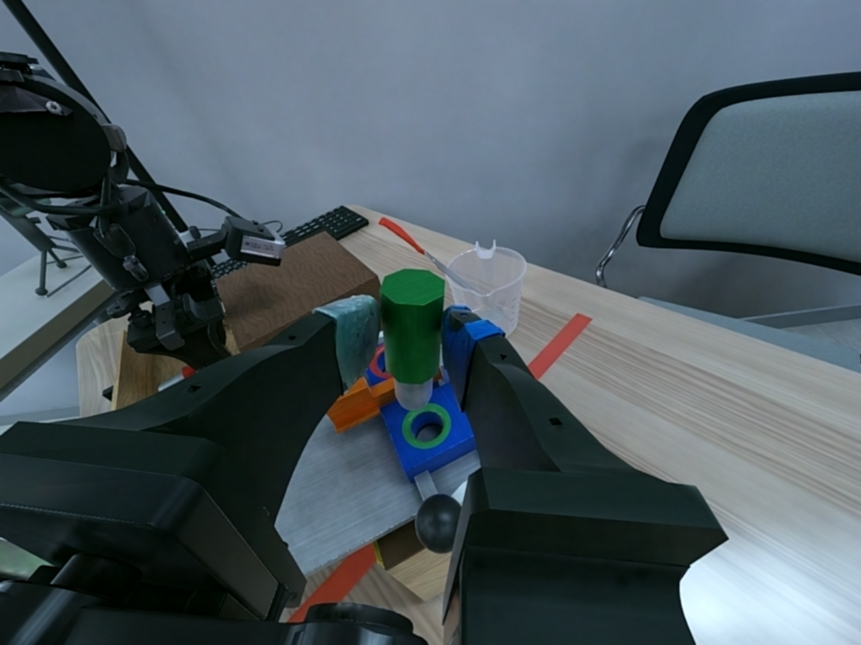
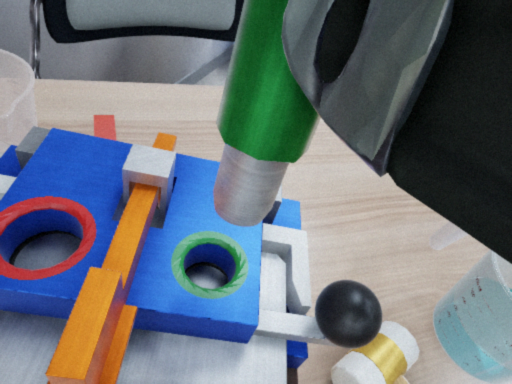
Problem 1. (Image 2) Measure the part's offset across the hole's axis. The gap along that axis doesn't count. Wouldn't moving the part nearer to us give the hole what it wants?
No
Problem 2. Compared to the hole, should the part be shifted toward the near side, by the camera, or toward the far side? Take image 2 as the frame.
Toward the far side, 1 mm.
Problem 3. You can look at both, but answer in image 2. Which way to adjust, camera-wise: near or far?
Far.
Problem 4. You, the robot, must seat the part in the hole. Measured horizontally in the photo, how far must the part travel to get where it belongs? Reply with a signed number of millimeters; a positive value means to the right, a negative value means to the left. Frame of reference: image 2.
-4 mm
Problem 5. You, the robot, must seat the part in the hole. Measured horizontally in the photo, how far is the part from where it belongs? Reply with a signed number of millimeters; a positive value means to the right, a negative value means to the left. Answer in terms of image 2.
+4 mm
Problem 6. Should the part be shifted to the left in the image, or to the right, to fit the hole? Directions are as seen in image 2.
It should be shifted to the left.
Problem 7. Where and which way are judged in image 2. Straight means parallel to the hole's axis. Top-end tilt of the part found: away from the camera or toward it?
The top end is tilted 12° away from the camera.
